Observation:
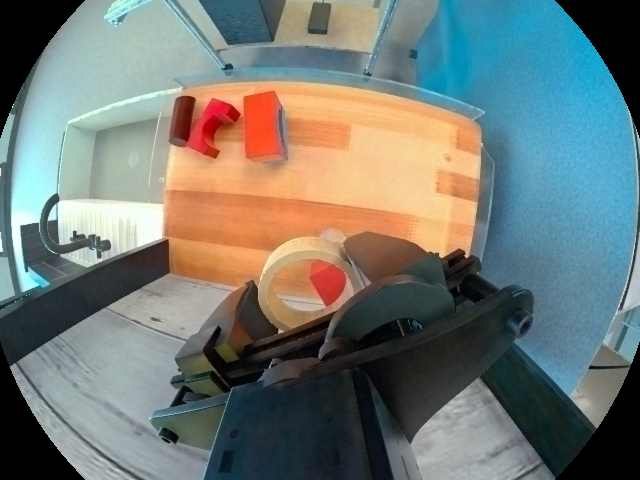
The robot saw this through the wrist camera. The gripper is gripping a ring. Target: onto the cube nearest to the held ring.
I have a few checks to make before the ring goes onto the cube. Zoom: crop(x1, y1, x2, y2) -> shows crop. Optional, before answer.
crop(200, 130, 420, 350)
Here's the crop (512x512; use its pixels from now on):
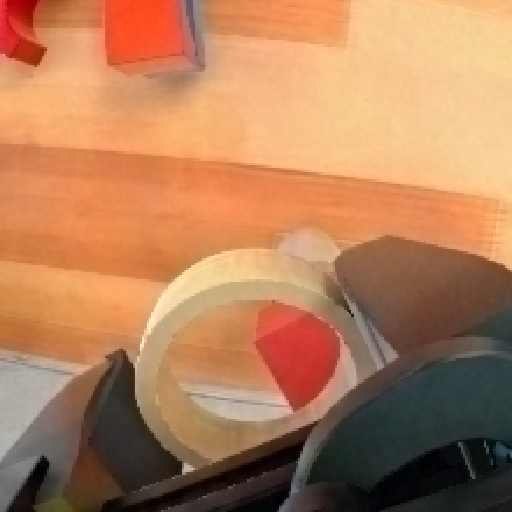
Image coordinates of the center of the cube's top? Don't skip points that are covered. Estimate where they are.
(330, 365)
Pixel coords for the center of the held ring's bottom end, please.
(254, 350)
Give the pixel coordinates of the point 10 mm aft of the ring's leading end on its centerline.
(255, 377)
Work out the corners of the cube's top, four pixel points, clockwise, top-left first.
(251, 342), (356, 288), (405, 384), (305, 434)
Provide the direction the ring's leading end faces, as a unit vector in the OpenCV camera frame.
[-0.07, -0.32, 0.95]
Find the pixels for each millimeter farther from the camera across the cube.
3.6
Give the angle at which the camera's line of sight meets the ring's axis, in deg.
29
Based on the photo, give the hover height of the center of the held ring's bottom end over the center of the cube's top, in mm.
31.9
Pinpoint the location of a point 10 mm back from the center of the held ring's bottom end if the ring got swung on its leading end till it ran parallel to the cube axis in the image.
(250, 369)
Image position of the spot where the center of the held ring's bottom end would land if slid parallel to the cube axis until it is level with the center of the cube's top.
(261, 307)
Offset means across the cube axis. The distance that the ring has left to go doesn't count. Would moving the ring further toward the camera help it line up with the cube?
No
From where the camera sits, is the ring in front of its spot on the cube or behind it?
in front
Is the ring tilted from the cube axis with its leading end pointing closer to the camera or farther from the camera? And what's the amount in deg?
10° closer
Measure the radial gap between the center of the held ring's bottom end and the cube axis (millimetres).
23.1
